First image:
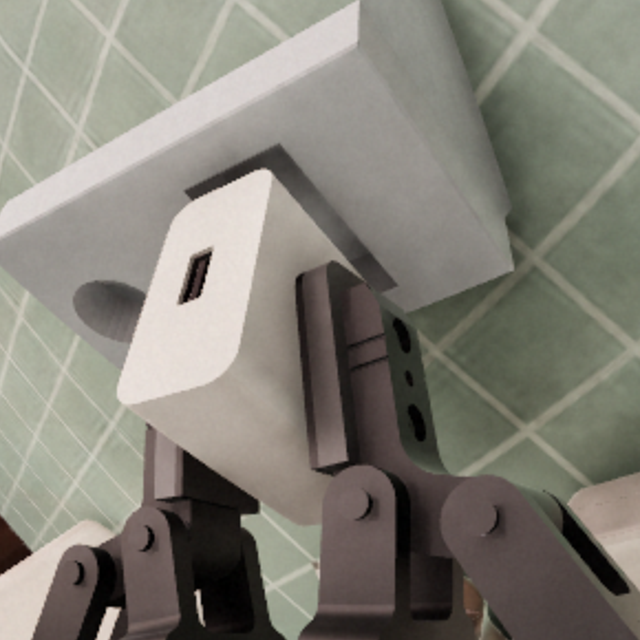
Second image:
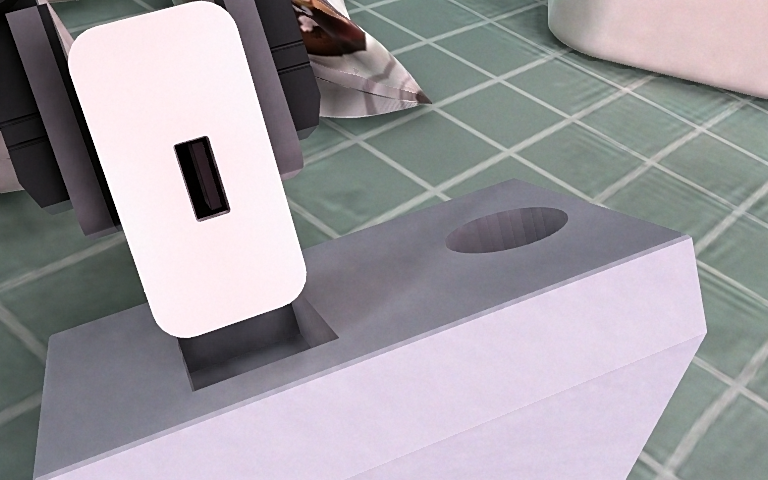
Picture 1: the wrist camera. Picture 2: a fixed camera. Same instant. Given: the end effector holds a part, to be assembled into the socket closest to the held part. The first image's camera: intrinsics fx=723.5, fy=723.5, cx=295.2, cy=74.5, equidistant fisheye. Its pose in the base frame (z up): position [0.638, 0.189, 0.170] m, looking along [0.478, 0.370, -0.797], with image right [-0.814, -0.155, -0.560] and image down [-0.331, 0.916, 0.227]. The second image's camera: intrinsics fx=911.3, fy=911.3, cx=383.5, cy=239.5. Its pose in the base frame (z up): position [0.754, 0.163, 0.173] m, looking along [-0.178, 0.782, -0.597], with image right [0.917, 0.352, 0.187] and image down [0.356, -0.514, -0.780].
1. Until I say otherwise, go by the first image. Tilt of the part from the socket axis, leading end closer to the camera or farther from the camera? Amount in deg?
Closer, 0.2°
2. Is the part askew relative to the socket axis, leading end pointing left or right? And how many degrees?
Right, 0.4°
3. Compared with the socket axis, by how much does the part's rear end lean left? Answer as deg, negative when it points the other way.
0.4
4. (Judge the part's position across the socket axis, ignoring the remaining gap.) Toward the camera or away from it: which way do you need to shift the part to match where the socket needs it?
Away
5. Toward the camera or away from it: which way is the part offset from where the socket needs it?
Toward
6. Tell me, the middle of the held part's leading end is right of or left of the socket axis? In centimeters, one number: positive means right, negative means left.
0.01
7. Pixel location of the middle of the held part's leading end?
(293, 262)
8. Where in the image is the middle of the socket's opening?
(295, 241)
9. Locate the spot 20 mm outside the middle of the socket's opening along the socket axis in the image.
(286, 307)
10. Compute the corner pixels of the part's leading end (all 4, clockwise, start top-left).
(182, 205), (268, 164), (394, 310), (313, 339)
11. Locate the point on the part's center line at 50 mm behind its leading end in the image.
(263, 467)
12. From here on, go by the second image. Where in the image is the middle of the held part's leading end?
(219, 283)
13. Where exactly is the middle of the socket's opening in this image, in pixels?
(243, 321)
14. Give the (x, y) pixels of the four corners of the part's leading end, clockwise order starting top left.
(152, 270), (252, 238), (304, 299), (174, 343)
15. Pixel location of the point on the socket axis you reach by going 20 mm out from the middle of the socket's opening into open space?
(212, 225)
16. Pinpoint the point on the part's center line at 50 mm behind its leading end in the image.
(135, 17)
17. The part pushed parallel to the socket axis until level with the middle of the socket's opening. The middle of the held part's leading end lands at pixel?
(234, 329)
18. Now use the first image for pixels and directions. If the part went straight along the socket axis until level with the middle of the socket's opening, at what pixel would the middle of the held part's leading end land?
(297, 231)
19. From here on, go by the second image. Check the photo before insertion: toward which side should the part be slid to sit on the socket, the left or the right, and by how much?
The right, 2.0 mm
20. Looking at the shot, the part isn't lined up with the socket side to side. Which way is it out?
Left
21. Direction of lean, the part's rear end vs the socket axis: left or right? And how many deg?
Right, 0.5°
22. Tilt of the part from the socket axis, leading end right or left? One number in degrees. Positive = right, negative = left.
-0.5
